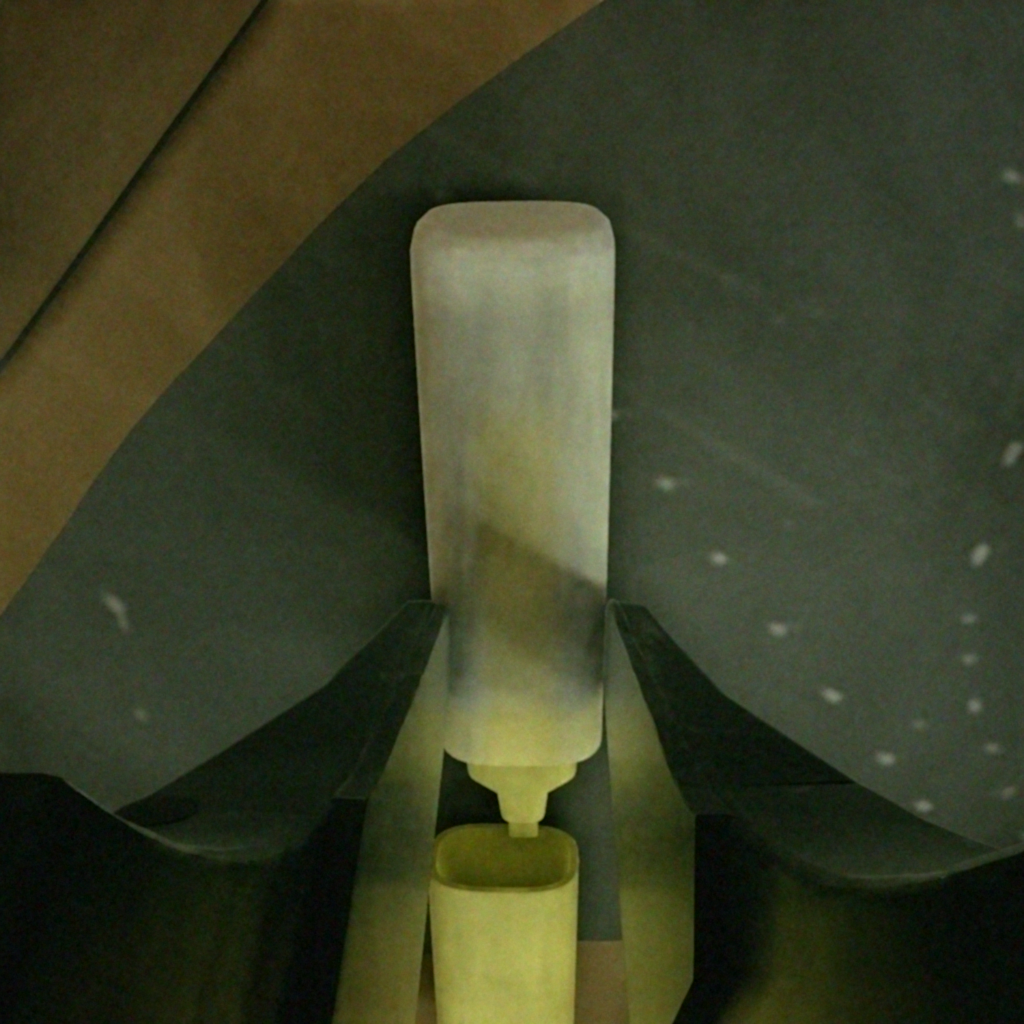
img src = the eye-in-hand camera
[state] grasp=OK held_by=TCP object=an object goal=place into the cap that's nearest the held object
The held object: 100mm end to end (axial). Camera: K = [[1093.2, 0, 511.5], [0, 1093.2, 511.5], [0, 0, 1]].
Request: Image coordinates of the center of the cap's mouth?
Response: [503, 856]

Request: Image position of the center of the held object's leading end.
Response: [523, 834]

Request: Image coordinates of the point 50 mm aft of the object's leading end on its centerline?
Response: [518, 580]

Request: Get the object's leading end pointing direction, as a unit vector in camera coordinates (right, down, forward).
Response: [0.02, 0.84, 0.54]

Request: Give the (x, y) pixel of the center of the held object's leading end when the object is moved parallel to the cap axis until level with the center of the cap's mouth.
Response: [523, 845]

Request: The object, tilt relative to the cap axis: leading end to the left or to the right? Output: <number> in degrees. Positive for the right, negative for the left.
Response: 1

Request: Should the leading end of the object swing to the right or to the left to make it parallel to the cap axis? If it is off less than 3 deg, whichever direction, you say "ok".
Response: ok

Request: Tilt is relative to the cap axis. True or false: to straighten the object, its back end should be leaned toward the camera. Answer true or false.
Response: false

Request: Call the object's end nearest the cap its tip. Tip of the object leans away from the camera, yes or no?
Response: Yes

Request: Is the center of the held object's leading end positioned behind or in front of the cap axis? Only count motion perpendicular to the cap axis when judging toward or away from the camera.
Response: behind

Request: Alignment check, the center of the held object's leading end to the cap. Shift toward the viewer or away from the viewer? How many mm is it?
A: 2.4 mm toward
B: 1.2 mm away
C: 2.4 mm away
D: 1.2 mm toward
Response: A
